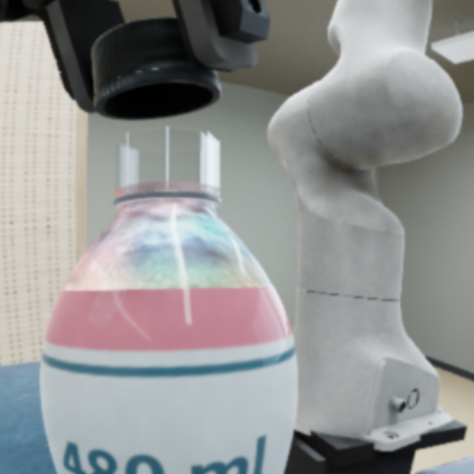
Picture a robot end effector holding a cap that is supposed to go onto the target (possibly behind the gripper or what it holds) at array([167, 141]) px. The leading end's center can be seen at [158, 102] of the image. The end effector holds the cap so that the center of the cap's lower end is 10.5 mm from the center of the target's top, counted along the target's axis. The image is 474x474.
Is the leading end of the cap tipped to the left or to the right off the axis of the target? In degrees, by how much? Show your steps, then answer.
Leading end at [158, 102]
10 mm back along its center line: [154, 69]
If it were straight, that would be at [159, 69]
The difference has a component of 4.7 px to the left
At about 4.04 px/mm, that's 4.7 / 4.04 = 1.2 mm
Its upper end leans asin(1.2 / 10) = 7° that way, so its leading end points to the right
Answer: right, 7 deg
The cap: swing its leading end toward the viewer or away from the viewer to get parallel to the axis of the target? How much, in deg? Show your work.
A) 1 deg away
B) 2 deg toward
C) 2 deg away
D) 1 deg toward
Leading end at [158, 102]
10 mm back along its center line: [154, 69]
If it were straight, that would be at [159, 69]
The difference has a component of 0.7 px toward the viewer
At about 1.59 px/mm, that's 0.7 / 1.59 = 0.4 mm
Its upper end leans asin(0.4 / 10) = 2° that way, so its leading end points away from the viewer
Answer: B
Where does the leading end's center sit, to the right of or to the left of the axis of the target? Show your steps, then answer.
Leading end at [158, 102], target at [167, 141]
Gap along the axis ≈ 10.5 mm
Pushed straight on, it lands at [157, 138]
Its miss has a component of 9.7 px to the left
Scale that way ≈ 4.07 px/mm
Offset = 9.7 / 4.07 = 2.4 mm
Answer: left
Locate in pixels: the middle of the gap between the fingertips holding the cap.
[160, 64]
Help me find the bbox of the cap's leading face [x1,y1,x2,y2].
[94, 79, 221, 120]
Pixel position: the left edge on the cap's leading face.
[95, 111]
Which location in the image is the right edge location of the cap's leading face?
[221, 97]
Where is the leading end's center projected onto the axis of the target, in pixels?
[167, 105]
